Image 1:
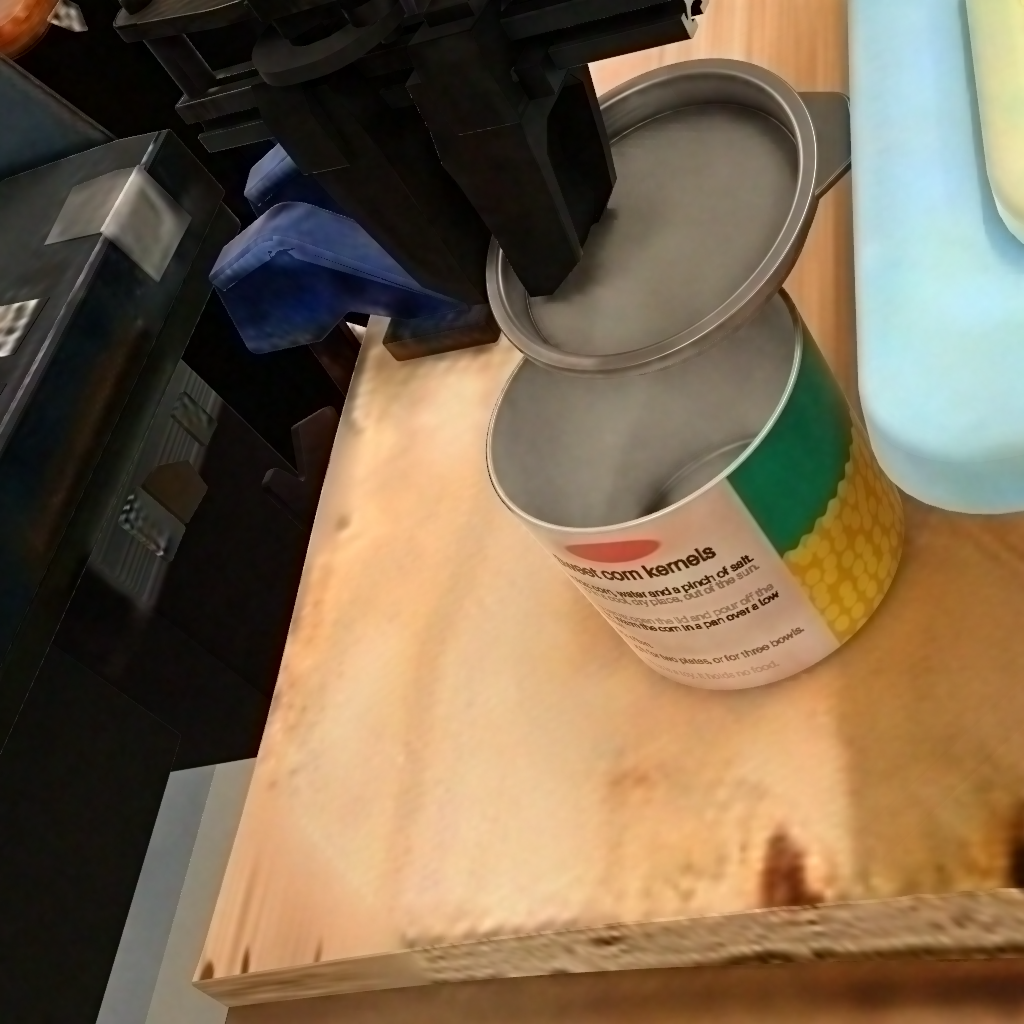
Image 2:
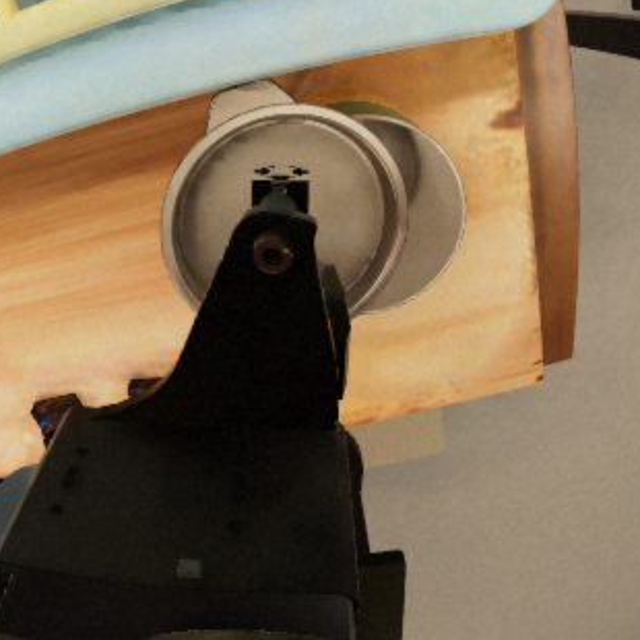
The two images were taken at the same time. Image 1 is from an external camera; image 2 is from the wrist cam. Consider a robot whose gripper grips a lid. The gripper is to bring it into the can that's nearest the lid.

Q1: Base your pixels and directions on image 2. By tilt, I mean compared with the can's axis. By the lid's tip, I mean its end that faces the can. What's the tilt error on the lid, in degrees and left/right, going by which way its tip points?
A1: 9.9° left
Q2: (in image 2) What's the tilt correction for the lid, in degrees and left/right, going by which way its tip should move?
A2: 9.9° right
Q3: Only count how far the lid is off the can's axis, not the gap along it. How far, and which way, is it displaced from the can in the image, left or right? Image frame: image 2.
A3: 20.8 mm left
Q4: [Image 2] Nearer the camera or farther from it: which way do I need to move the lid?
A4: Farther from it.
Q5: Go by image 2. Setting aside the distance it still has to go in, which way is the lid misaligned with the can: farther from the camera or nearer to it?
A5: Nearer
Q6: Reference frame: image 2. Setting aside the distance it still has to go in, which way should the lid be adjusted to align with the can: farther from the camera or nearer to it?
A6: Farther
